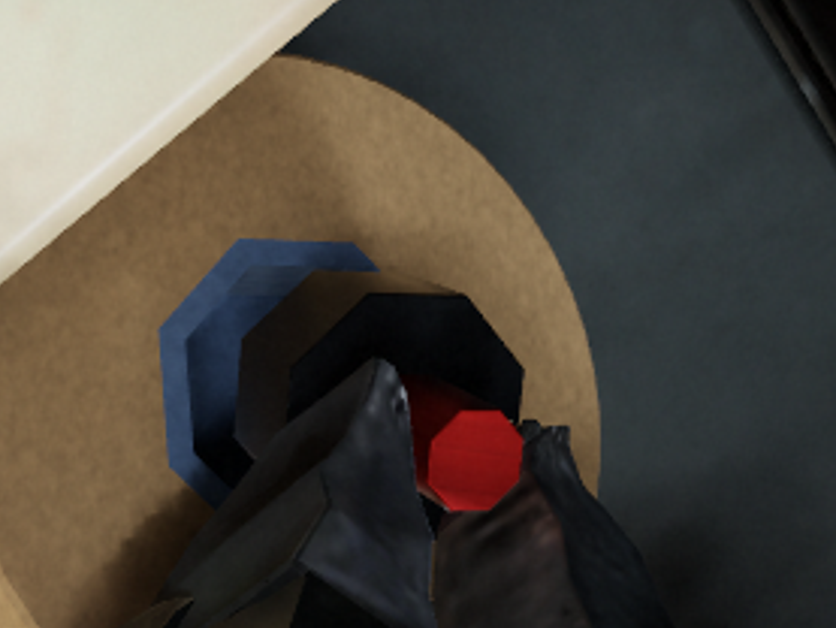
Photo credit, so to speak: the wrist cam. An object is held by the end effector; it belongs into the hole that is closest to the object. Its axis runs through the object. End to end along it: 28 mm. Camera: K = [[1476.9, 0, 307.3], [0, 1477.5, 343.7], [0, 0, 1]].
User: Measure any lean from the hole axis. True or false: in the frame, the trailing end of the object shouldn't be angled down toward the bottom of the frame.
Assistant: True

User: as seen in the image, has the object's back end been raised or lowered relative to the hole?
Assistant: it's been lowered.

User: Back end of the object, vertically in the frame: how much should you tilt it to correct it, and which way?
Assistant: 19°, up

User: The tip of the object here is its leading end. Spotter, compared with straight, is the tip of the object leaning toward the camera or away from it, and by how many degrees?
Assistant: Away from the camera, 13°

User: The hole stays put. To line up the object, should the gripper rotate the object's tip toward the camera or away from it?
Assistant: Rotate the tip 13° toward the camera.

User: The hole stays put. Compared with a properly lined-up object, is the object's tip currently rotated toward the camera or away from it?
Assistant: The tip is rotated 13° away from the camera.

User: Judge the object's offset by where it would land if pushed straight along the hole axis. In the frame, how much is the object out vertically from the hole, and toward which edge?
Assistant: 1 mm, toward the bottom edge

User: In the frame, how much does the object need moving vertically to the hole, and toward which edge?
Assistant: 1 mm, toward the top edge
